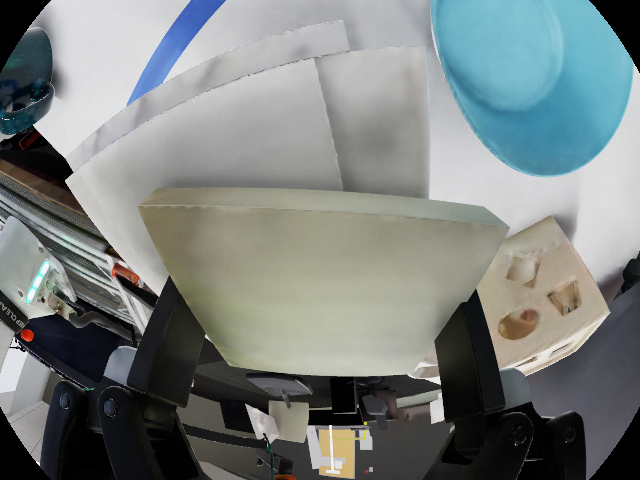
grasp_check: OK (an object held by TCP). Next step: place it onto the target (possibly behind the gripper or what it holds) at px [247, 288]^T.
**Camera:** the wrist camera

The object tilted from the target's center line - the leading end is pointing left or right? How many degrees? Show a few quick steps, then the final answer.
Leading end at (318, 305)
10 mm back along its center line: (317, 333)
If it were straight, that would be at (317, 334)
The difference has a component of 0.3 px left
At about 3.47 px/mm, that's 0.3 / 3.47 = 0.1 mm
Its rear end leans asin(0.1 / 10) = 1° that way, so its leading end points right
Final answer: 1 degree right

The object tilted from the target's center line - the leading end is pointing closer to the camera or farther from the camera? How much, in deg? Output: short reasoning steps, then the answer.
If it were straight, the object would be seen about 59° from end-on
It's seen about 55° from end-on
Its rear end leans 59 - 55 = 4° closer to the camera, so its leading end points farther from the camera
Final answer: 4 degrees farther

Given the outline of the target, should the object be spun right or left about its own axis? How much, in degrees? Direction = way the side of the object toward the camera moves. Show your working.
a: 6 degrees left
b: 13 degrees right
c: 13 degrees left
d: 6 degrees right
Across its leading end, its midline runs from (202, 296) to (436, 304)
Matched to the target, that would run from (213, 311) to (443, 287)
So it's rolled about 13° right
Final answer: c

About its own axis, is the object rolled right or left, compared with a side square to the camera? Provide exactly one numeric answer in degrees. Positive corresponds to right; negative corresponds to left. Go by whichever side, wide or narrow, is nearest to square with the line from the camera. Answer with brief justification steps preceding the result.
Across its leading end, its midline runs from (202, 296) to (436, 304)
Square to the camera, that would run from (202, 294) to (436, 305)
So it's rolled about 1° left
Final answer: -1

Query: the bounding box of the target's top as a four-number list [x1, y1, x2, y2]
[74, 55, 370, 350]

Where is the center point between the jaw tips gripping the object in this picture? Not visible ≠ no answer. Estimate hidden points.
(323, 273)

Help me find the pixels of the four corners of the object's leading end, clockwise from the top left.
(156, 187), (488, 196), (404, 355), (233, 349)

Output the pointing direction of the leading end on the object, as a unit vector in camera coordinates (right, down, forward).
[0.03, -0.64, 0.77]

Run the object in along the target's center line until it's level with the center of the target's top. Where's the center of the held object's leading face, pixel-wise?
(319, 295)

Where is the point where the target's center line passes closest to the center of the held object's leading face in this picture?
(244, 298)
